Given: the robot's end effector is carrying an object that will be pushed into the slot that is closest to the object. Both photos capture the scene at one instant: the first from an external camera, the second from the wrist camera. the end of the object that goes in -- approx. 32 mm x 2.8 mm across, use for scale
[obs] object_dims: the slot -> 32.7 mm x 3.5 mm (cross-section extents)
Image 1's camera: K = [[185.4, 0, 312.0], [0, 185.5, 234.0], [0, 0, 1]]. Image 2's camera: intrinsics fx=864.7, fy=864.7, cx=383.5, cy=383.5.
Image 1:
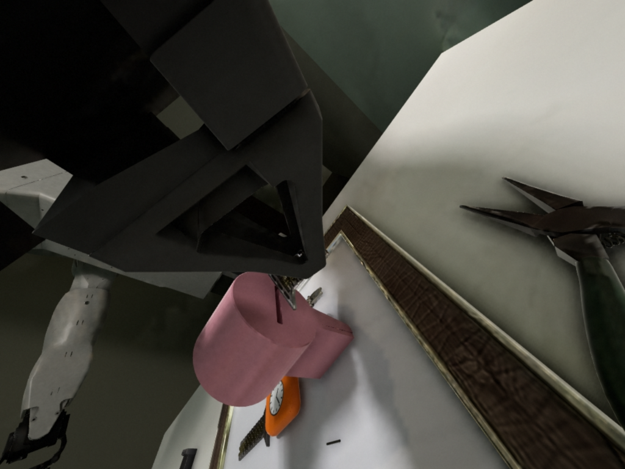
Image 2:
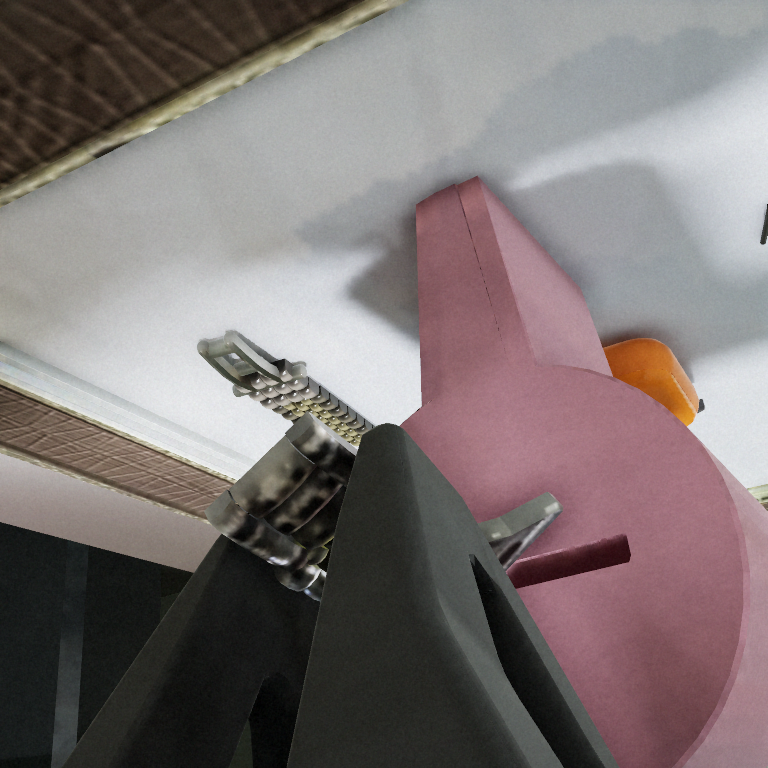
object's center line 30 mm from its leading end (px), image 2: [298, 519]
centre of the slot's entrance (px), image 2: [506, 577]
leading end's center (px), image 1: [279, 289]
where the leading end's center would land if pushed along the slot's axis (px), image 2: [495, 605]
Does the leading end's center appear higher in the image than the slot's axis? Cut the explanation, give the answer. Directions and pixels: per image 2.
no
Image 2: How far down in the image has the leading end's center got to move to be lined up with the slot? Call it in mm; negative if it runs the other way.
-3.9
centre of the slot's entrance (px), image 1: [278, 302]
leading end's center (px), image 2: [469, 598]
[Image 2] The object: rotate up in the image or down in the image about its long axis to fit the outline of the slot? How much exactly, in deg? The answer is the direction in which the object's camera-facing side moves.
down, 32.1 deg
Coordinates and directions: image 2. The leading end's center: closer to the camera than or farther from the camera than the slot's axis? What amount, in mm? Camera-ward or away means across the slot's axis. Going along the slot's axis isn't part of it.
farther, 0.4 mm
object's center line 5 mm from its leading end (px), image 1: [284, 283]
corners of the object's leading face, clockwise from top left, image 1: [265, 272], [268, 272], [295, 310], [292, 310]
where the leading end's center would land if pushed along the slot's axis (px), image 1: [273, 298]
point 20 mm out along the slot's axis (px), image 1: [296, 277]
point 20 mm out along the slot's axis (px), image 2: [426, 547]
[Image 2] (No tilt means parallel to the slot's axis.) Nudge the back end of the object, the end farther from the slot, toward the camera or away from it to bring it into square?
Toward the camera
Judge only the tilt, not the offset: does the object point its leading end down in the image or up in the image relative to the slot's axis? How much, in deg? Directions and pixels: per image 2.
down, 4.5 deg
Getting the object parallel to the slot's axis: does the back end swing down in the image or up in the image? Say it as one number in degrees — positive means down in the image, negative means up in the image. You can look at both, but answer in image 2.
4.5
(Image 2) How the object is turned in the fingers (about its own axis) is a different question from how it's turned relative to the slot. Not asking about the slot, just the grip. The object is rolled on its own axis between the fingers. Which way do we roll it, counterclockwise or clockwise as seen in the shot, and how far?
Clockwise, 18.8°
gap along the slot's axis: 6.9 mm
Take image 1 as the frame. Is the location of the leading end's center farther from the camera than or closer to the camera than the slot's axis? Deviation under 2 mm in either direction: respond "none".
none
